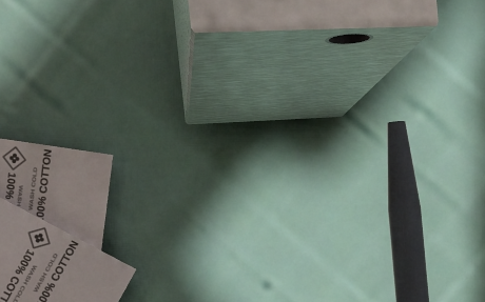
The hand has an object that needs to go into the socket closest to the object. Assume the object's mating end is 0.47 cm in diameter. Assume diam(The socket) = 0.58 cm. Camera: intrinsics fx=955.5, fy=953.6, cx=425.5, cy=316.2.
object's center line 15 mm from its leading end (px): x=406, y=230
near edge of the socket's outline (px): x=348, y=34
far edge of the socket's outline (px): x=350, y=43
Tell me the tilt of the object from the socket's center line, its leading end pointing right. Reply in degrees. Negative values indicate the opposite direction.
0
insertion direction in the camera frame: [-0.09, -0.99, -0.07]
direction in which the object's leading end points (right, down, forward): [-0.09, -0.99, -0.07]
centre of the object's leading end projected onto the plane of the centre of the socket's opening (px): x=388, y=30
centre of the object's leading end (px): x=396, y=122
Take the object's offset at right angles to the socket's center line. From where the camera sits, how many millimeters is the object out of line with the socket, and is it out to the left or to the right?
5.5 mm, to the right
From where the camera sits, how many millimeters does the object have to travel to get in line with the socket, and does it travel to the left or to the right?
5.5 mm, to the left
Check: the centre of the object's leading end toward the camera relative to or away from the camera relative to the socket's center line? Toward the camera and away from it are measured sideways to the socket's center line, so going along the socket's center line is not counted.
toward
